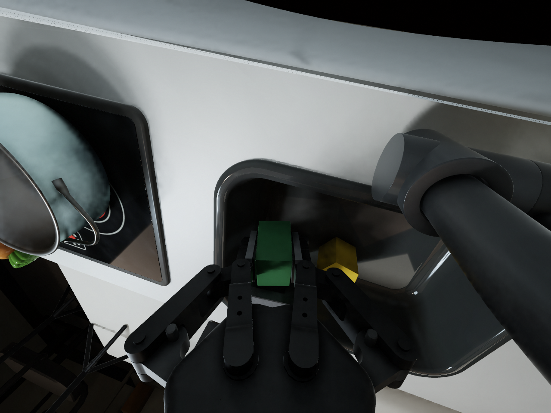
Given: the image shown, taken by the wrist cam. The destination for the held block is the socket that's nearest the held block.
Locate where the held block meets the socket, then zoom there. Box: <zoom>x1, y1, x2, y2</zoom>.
<zoom>200, 220, 310, 330</zoom>
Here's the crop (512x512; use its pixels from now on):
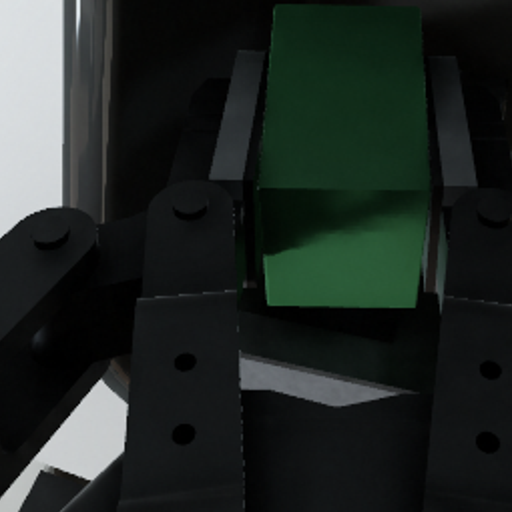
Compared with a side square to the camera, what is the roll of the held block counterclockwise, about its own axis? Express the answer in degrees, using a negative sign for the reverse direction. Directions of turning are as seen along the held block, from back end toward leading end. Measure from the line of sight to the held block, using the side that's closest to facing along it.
0
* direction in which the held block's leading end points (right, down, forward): [-0.02, 0.74, 0.67]
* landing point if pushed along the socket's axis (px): (342, 248)
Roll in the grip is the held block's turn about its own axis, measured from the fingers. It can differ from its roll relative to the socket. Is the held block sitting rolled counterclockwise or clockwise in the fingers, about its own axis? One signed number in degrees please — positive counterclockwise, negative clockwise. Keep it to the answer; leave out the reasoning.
1
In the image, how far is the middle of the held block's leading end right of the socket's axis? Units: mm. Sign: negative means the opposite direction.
0.1
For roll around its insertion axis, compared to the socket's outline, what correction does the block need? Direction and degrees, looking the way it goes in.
Clockwise 13°
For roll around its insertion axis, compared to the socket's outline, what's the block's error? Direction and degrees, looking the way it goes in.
Counterclockwise 13°
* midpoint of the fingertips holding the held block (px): (345, 116)
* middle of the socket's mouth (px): (341, 240)
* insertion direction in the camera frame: [-0.02, 0.86, 0.51]
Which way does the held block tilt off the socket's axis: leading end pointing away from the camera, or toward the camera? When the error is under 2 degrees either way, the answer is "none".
away
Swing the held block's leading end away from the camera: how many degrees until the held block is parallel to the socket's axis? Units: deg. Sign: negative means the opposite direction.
-12
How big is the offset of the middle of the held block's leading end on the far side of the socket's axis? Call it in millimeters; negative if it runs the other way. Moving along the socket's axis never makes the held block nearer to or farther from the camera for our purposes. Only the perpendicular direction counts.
-1.9
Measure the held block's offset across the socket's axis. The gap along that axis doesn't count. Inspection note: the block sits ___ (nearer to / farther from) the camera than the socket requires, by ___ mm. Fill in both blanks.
Nearer to, 1.9 mm
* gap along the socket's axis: 10.0 mm
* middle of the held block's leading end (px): (343, 211)
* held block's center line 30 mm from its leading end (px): (345, 113)
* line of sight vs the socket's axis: 42 degrees
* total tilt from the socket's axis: 12 degrees
